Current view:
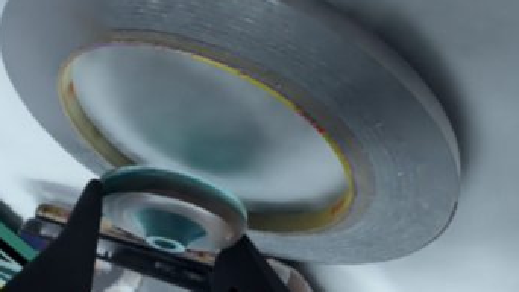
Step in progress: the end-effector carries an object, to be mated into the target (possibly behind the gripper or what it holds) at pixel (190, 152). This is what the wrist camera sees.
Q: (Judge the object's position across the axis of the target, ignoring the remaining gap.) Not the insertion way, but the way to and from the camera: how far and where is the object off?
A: 17.9 mm too far from the camera
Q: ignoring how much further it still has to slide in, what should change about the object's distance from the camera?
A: make it closer
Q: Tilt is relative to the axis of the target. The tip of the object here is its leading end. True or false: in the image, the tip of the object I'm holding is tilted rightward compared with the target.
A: False
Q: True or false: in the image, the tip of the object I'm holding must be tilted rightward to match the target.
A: True
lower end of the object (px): (172, 195)
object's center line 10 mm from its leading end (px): (164, 230)
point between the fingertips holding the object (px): (161, 221)
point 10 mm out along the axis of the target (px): (176, 185)
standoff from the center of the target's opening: 5.9 mm
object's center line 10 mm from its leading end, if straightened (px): (158, 228)
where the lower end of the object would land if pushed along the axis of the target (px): (180, 177)
